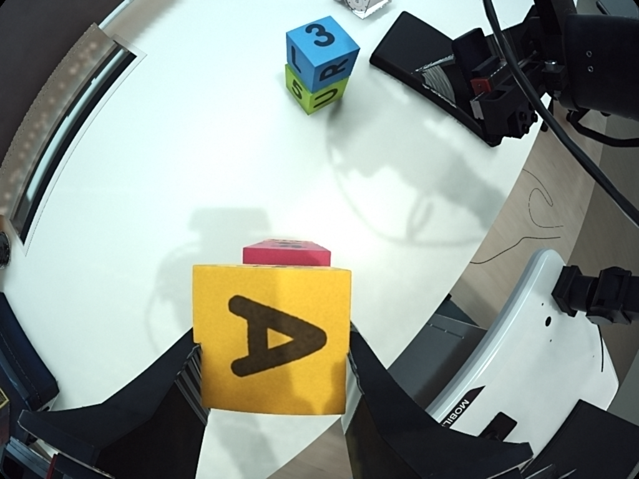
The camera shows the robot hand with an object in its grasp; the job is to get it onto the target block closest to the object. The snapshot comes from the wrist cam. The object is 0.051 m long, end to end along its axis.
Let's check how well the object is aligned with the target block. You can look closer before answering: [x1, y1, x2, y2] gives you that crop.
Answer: [150, 200, 390, 440]
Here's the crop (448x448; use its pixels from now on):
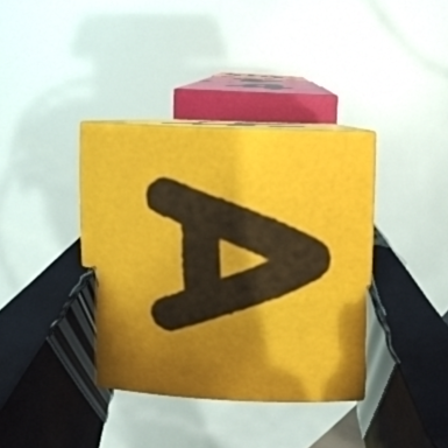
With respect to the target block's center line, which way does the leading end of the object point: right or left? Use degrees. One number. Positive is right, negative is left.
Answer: +1
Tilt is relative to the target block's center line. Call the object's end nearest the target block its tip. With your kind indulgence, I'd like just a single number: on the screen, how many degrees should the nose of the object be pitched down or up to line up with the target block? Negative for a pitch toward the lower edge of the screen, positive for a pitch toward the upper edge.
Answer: +6°
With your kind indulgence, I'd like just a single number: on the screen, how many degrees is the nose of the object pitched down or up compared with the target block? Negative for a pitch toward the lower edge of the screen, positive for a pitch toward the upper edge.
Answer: -6°
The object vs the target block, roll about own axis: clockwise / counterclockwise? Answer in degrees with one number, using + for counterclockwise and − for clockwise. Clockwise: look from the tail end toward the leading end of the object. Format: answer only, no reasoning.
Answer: +1
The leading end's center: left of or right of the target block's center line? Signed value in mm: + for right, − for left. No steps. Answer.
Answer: -1.4
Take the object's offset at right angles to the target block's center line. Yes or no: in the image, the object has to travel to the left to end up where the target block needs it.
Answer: No
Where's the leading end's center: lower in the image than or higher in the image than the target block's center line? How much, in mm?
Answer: 5.5 mm lower
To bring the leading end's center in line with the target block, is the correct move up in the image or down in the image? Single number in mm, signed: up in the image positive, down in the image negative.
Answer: +5.5
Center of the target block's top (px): (252, 174)
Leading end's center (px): (244, 215)
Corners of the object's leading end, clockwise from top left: (153, 118), (340, 124), (335, 304), (154, 297)
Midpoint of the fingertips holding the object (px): (236, 214)
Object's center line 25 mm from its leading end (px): (235, 239)
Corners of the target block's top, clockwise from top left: (172, 87), (339, 94), (331, 252), (172, 246)
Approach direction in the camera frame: [-0.08, -0.03, 1.00]
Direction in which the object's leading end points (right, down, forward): [-0.07, 0.08, 0.99]
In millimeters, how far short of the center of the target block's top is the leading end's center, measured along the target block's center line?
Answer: Hard to tell when looking along the axis: probably 13 to 29 mm. A look from the side would settle it.
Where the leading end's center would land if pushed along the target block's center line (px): (248, 191)
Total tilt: 6°
